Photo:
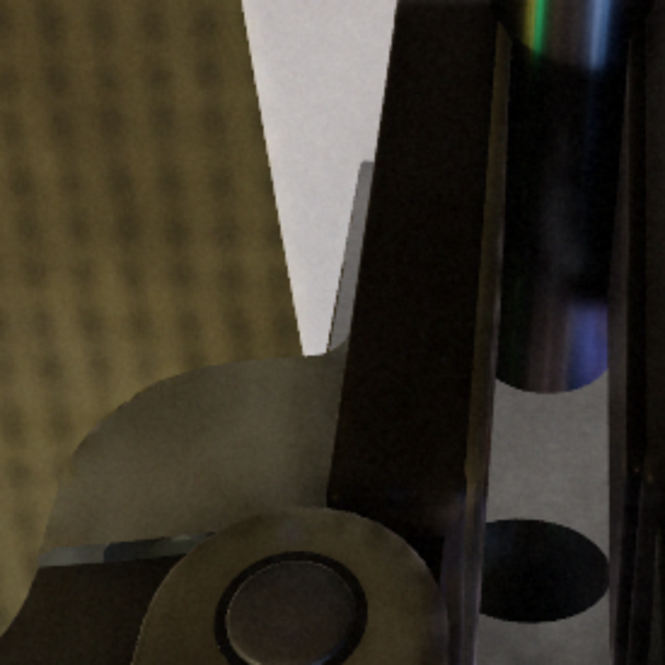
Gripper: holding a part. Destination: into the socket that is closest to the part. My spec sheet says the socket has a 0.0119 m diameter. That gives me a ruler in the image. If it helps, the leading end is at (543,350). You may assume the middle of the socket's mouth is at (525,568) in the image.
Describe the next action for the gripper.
Tilt the part's back end 15 degrees farther from the camera, pivoting on its leading end. Shift the part 3.5 mm closer to the camera. Then push it straight in.
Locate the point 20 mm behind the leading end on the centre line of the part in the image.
(562,114)
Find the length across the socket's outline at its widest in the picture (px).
171 px
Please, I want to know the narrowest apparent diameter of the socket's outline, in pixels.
103 px
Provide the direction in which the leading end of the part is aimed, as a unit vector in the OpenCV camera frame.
[-0.08, 0.78, 0.62]
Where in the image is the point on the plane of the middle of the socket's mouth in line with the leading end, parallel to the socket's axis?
(528,538)
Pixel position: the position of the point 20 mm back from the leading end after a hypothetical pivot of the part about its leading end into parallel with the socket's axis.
(565,74)
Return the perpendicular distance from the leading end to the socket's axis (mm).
3.5 mm
